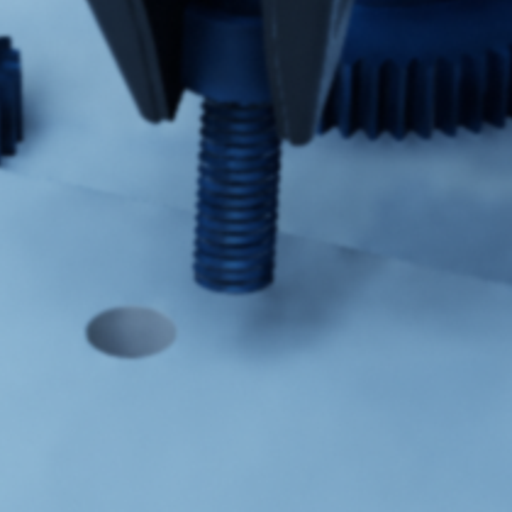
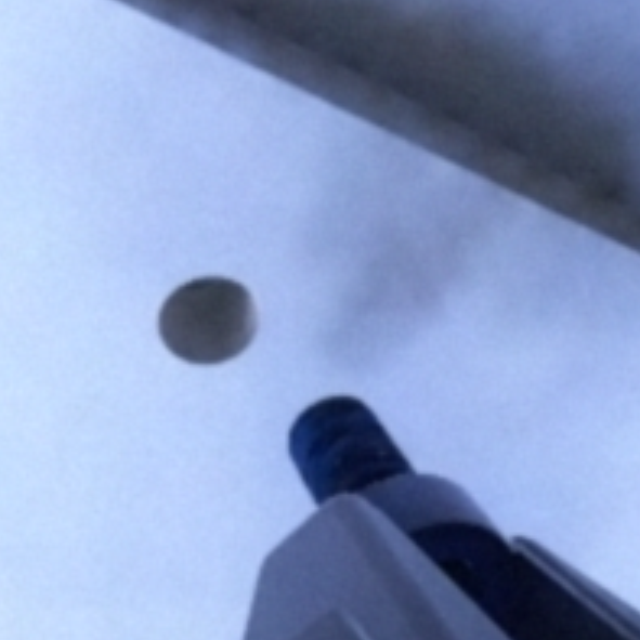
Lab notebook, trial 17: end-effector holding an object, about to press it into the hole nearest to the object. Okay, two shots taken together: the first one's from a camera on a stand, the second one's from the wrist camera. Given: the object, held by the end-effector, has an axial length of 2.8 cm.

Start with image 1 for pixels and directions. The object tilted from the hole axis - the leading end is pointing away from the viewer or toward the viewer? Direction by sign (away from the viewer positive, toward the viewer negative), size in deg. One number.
-12
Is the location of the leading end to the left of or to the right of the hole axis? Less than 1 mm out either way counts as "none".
Right
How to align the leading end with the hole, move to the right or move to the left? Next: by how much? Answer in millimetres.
Left, 10.1 mm
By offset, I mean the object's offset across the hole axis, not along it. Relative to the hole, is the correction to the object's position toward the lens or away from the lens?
Away from the lens
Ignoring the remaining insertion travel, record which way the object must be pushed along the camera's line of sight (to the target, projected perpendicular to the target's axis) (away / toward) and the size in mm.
Away, 5.1 mm
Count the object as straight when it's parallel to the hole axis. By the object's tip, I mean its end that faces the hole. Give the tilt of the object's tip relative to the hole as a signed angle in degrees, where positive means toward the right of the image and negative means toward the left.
-2°
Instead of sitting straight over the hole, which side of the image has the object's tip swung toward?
Left
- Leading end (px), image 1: [233, 278]
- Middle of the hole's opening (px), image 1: [131, 330]
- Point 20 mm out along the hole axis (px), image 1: [130, 162]
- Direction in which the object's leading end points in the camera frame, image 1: [-0.05, 0.93, 0.36]
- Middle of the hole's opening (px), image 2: [209, 322]
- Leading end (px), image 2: [332, 435]
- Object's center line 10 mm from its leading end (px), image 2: [364, 486]
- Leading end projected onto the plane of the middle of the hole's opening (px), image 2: [311, 372]
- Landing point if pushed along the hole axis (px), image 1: [231, 360]
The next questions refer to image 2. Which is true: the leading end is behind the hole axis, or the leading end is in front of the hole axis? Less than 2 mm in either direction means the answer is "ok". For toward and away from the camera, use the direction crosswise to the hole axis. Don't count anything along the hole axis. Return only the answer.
Behind
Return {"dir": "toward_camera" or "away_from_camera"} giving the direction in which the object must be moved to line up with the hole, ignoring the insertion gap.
{"dir": "toward_camera"}
